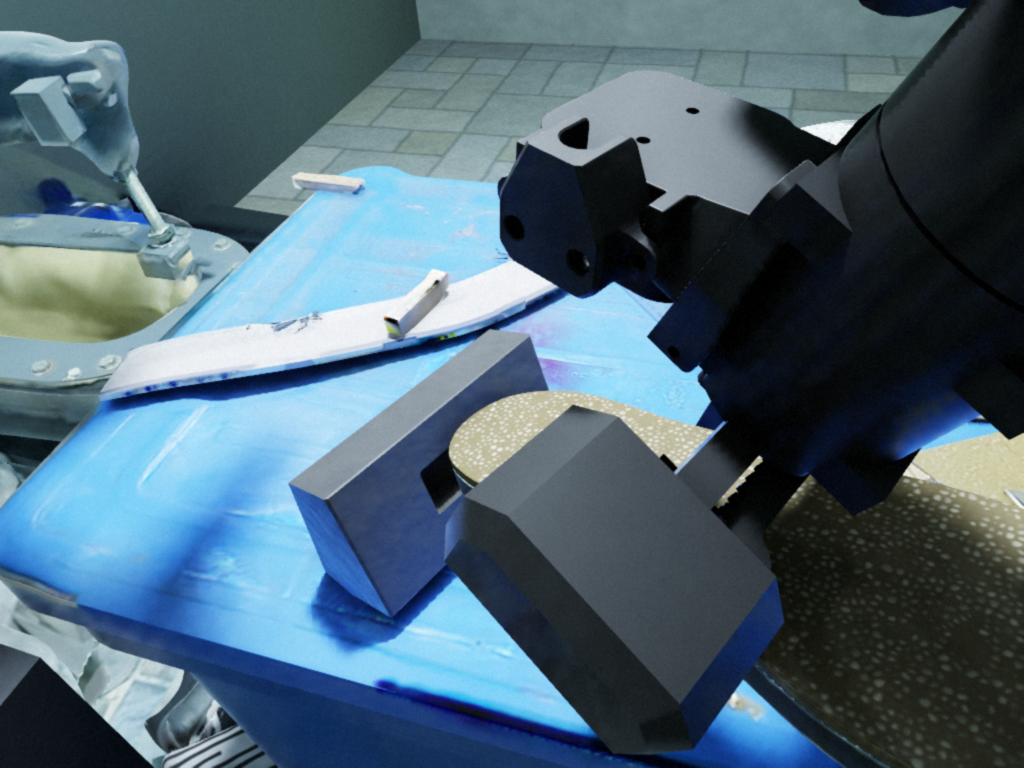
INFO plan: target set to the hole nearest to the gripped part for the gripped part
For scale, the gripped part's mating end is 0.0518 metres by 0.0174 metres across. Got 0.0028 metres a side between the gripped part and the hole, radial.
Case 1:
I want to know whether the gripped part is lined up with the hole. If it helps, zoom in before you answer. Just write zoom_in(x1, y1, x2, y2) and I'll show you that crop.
zoom_in(340, 120, 930, 710)
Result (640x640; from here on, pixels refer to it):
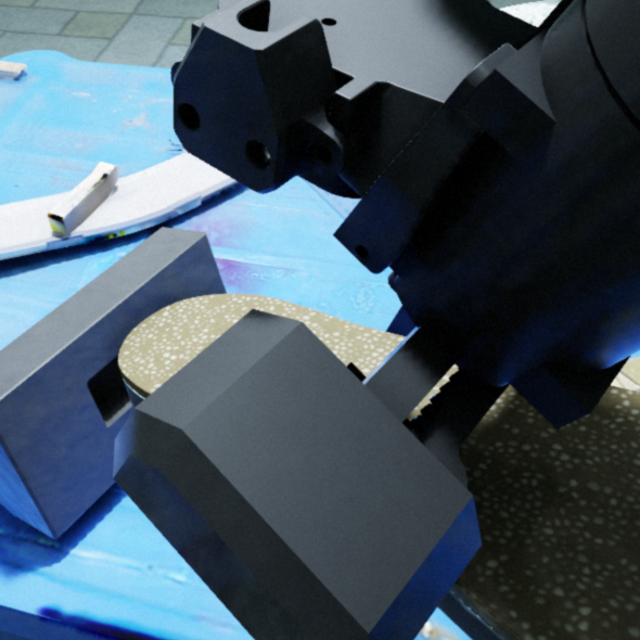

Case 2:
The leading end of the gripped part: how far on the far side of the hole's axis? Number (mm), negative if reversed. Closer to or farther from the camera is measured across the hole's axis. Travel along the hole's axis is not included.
-3.4

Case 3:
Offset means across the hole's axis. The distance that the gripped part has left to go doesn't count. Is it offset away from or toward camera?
Toward

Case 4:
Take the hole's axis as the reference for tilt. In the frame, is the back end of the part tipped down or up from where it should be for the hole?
down

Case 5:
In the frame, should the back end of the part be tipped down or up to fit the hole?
up

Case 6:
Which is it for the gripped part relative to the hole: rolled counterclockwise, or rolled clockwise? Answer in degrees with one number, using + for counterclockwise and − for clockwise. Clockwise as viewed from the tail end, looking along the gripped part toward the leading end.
-1

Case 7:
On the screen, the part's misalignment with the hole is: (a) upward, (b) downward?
(a) upward

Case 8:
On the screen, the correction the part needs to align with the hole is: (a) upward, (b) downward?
(b) downward
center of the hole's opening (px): (147, 361)
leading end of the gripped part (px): (150, 335)
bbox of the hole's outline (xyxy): [85, 297, 201, 428]
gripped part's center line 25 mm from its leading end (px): (193, 355)
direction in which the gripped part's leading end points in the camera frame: [-0.68, -0.26, 0.69]
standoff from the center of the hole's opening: 1.1 mm
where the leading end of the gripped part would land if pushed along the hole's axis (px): (148, 334)
